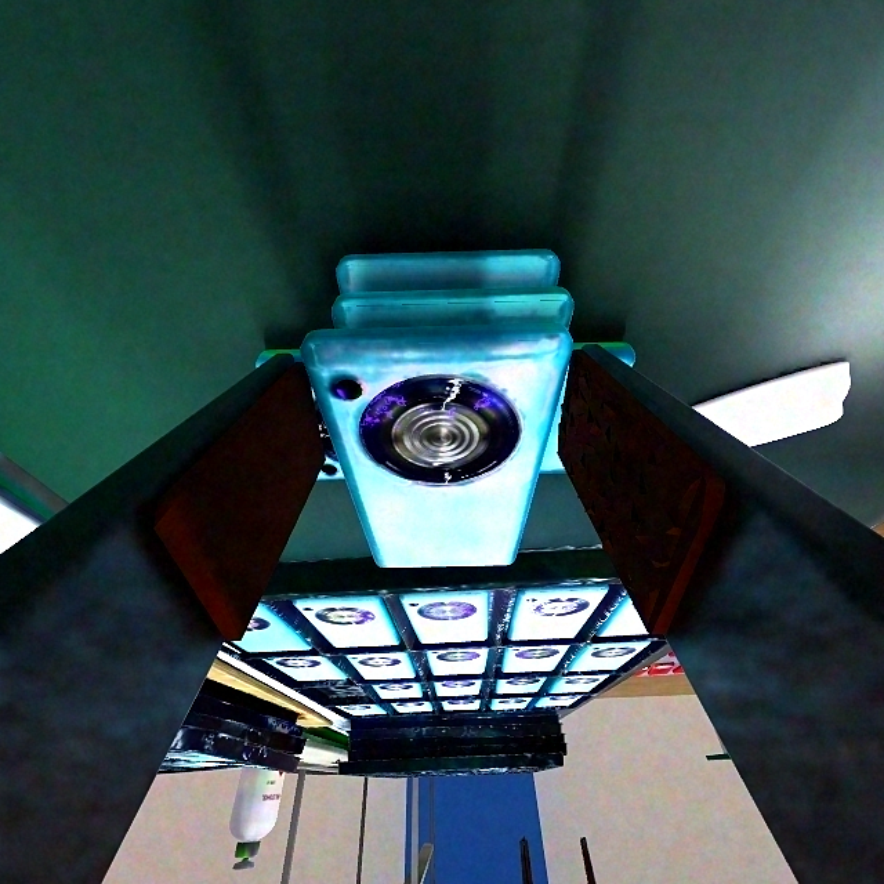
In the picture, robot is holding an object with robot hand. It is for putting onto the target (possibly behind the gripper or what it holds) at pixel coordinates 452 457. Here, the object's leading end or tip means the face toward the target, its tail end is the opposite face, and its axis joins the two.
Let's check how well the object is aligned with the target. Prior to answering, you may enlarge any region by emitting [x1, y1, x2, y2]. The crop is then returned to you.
[90, 200, 620, 730]
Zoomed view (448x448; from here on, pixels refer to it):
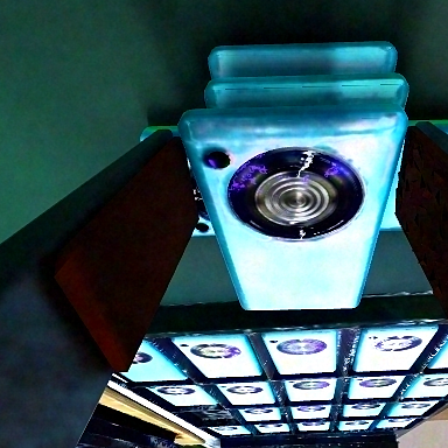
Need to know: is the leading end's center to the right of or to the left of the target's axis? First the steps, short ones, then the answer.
Leading end at [297, 233], target at [306, 216]
Gap along the axis ≈ 7.5 mm
Pushed straight on, it lands at [296, 217]
Its miss has a component of 9.6 px to the left
Scale that way ≈ 2.65 px/mm
Offset = 9.6 / 2.65 = 3.6 mm
Answer: left
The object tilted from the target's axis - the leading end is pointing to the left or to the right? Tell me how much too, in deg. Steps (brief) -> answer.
Leading end at [297, 233]
10 mm back along its center line: [297, 256]
If it were straight, that would be at [298, 256]
The difference has a component of 0.5 px to the left
At about 2.92 px/mm, that's 0.5 / 2.92 = 0.2 mm
Its tail end leans asin(0.2 / 10) = 1° that way, so its leading end points to the right
Answer: 1° right
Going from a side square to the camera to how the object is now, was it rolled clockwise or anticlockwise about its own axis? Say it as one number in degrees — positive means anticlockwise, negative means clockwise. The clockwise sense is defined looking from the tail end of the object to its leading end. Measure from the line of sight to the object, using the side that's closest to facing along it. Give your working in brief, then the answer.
Across its leading end, its midline runs from [221, 234] to [374, 231]
Square to the camera, that would run from [220, 234] to [374, 231]
So it's rolled about 1° anticlockwise
Answer: +1
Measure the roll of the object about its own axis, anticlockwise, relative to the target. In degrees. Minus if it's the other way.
0
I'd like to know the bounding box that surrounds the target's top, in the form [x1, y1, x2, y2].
[204, 87, 410, 284]
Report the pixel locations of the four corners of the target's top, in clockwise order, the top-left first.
[204, 94], [410, 87], [359, 280], [252, 284]
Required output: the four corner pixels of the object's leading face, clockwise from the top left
[177, 107], [407, 100], [357, 296], [242, 299]
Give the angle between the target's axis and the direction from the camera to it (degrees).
51
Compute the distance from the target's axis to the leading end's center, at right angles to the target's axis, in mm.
3.6
